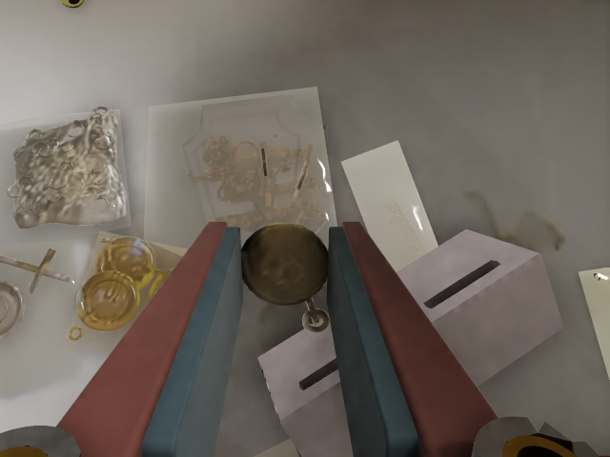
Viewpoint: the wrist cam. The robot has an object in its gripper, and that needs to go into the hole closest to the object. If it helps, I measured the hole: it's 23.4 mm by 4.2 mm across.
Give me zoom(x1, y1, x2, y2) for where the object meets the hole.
zoom(160, 167, 450, 457)
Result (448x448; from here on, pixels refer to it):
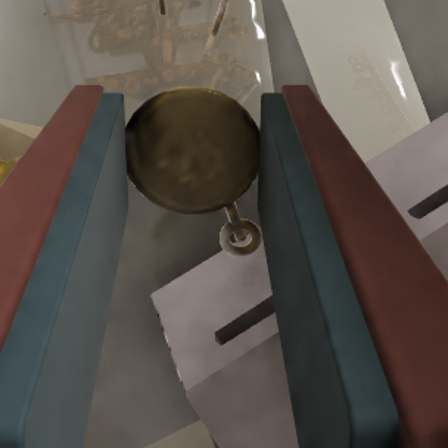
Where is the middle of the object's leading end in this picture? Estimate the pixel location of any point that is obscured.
(249, 253)
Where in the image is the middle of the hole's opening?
(277, 301)
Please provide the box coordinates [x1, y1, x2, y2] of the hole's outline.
[215, 260, 339, 345]
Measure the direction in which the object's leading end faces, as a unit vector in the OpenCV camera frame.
[0.42, 0.82, 0.38]
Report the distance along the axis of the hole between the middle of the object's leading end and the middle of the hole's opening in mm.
8 mm
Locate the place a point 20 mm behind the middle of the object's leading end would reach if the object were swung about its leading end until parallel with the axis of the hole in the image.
(193, 153)
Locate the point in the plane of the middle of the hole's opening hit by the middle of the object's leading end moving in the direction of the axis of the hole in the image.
(270, 292)
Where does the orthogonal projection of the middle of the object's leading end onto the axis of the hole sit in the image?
(255, 261)
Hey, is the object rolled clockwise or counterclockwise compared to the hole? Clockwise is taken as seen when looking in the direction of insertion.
clockwise
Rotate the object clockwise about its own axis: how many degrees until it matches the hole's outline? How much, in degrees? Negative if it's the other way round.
-17
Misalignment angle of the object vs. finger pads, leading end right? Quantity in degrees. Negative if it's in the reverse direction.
26
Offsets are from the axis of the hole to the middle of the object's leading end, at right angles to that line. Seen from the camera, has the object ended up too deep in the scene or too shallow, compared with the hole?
Too deep
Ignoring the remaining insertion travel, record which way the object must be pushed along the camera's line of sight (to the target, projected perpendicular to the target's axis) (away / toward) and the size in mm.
Toward, 3 mm
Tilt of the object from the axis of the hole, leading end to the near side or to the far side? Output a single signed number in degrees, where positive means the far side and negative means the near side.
4
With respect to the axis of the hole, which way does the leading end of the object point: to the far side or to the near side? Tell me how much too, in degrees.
4° to the far side
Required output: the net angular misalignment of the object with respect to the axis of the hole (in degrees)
4
